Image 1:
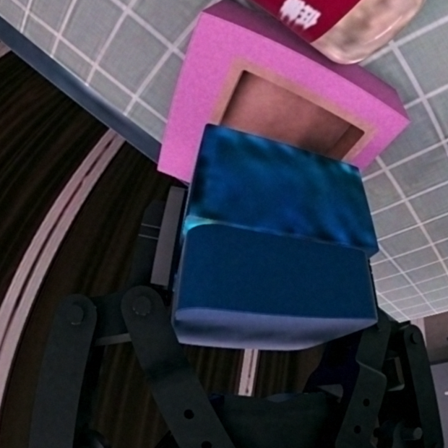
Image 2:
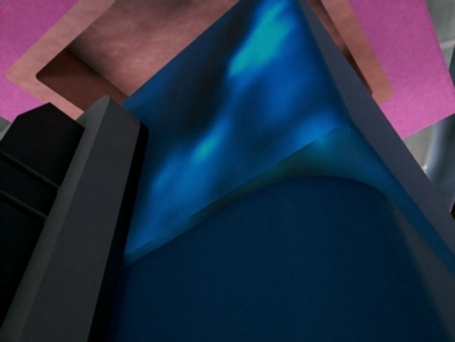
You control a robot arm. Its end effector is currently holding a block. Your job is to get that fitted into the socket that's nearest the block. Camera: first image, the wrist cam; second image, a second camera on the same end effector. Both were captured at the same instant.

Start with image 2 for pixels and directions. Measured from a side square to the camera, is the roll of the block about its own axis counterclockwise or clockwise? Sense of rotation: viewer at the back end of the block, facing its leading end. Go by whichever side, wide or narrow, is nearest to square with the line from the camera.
counterclockwise
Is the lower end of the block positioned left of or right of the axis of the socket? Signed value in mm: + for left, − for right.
-2.5
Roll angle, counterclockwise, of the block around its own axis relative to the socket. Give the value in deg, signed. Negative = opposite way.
+3.3
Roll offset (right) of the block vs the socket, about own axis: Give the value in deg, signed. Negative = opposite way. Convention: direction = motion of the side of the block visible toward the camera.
-3.3
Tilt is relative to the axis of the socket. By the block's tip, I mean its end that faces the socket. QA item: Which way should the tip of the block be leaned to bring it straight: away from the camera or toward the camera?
The tip should be leaned 8.3° toward the camera.
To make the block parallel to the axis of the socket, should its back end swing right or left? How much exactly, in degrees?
right, 4.3°
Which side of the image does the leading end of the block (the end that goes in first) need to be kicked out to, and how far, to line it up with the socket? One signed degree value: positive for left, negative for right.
4.3°
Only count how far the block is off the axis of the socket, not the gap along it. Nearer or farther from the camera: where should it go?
nearer
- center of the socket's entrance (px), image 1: (276, 147)
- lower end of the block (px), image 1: (260, 194)
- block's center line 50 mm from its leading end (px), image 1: (261, 306)
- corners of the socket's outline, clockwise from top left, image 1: (242, 68), (366, 132), (300, 205), (202, 164)
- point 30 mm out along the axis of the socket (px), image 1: (268, 188)
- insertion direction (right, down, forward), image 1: [0.10, -0.78, 0.62]
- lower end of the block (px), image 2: (245, 186)
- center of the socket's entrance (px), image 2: (217, 86)
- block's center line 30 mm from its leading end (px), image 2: (255, 317)
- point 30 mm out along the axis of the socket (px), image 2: (230, 170)
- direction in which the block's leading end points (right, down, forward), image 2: [-0.02, -0.67, 0.74]
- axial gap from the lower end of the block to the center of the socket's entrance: 34.1 mm
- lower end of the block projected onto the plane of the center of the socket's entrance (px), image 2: (227, 89)
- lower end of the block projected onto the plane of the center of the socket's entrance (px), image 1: (271, 147)
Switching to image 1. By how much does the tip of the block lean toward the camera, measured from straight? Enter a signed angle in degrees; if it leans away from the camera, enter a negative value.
2.8°
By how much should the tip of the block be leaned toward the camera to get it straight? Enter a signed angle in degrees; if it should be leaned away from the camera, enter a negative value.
-2.8°
